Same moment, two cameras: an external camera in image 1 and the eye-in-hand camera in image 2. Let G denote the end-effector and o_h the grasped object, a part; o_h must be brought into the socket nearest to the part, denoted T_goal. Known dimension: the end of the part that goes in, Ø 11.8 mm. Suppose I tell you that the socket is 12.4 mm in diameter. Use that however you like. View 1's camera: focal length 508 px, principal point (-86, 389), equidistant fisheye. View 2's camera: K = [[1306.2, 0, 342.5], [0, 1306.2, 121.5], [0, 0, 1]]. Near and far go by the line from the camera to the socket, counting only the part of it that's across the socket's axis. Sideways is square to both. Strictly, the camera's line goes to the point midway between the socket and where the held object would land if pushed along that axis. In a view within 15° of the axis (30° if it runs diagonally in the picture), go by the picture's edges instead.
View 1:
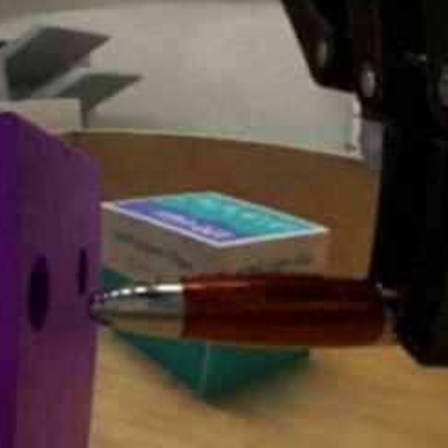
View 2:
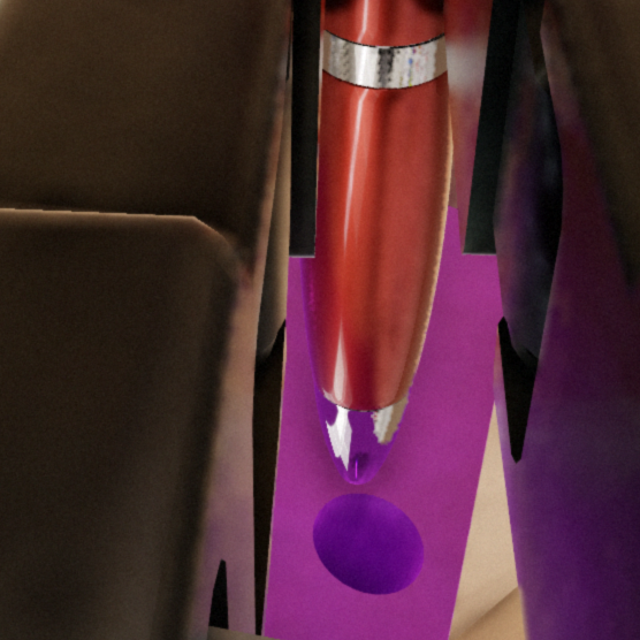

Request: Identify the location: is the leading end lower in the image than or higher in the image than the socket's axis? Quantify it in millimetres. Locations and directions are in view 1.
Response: 1.5 mm lower

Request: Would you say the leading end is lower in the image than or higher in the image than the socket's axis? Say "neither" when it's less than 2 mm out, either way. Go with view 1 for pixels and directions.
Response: neither

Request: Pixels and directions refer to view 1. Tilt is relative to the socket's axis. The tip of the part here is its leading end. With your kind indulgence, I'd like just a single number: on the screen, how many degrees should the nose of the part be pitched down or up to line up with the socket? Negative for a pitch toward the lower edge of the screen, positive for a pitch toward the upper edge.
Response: +5.6°

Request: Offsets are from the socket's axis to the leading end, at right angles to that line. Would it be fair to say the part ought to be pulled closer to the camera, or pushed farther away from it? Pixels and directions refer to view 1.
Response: pulled

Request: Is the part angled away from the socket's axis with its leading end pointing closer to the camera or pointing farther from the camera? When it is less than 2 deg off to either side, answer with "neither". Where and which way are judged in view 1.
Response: closer

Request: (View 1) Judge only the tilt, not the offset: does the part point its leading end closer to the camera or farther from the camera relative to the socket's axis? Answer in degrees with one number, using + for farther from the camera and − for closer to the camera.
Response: -12.9

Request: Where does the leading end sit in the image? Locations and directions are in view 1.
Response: (87, 307)

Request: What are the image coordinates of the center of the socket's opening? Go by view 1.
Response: (39, 293)

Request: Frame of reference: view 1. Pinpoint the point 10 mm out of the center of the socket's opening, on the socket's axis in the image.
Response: (102, 299)

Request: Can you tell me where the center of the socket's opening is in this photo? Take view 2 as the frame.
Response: (368, 542)

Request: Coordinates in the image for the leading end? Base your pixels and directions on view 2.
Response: (357, 471)

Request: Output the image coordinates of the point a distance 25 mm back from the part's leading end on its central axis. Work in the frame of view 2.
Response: (369, 299)

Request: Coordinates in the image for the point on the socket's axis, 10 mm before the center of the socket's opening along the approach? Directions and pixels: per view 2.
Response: (397, 484)

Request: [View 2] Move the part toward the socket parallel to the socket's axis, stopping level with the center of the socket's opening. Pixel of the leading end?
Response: (338, 512)

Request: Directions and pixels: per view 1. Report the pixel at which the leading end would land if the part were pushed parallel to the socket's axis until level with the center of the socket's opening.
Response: (46, 304)
